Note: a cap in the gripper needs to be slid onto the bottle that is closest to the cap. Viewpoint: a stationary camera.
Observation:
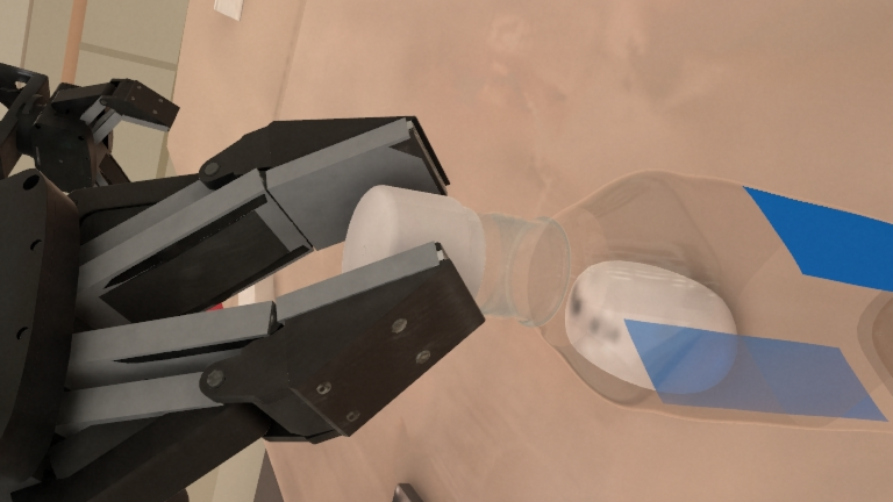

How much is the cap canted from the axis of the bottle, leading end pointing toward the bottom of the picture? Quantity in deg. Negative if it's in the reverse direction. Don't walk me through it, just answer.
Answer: 0
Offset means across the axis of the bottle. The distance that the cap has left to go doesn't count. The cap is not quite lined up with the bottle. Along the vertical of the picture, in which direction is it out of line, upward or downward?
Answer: Downward
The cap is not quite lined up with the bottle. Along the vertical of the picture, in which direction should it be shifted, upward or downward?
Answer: Upward
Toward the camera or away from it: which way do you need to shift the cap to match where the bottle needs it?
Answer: Away
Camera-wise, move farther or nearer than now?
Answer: Farther
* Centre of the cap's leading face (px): [456, 265]
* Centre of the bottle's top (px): [482, 263]
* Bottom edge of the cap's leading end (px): [447, 323]
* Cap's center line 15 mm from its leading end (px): [401, 256]
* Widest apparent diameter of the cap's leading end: 118 px
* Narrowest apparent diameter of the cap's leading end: 54 px
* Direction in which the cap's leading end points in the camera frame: [0.88, 0.15, 0.44]
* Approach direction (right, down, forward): [0.89, 0.14, 0.44]
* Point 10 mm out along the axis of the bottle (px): [447, 257]
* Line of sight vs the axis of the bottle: 61°
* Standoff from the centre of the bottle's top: 7.6 mm
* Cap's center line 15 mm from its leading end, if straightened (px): [401, 256]
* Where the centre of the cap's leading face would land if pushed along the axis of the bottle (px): [483, 269]
